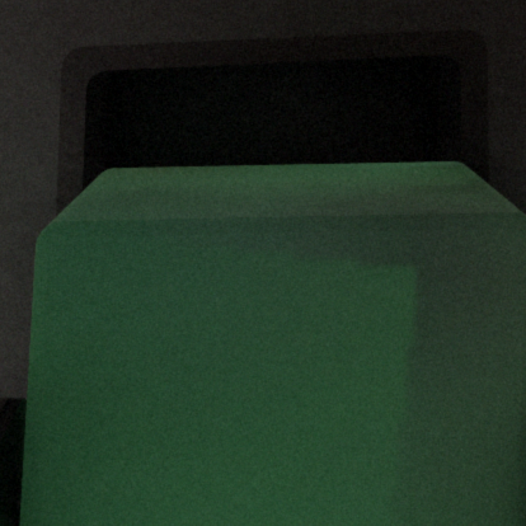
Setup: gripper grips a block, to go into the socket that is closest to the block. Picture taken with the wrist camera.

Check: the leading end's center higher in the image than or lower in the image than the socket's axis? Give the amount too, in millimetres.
13.7 mm lower

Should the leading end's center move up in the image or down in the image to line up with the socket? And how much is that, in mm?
13.7 mm up

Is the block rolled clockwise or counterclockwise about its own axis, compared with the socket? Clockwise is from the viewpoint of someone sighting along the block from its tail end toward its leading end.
clockwise

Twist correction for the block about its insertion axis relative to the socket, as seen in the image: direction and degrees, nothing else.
counterclockwise 2°

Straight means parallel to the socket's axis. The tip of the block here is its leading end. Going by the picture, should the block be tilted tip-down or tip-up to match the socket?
tip-down
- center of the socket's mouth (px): (266, 243)
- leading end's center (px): (271, 340)
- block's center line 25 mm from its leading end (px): (271, 391)
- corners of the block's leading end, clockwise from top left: (72, 161), (470, 161), (464, 513), (78, 516)
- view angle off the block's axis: 15°
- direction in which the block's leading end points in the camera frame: [-0.02, -0.12, 0.99]
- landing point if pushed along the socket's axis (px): (270, 336)
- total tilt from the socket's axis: 3°
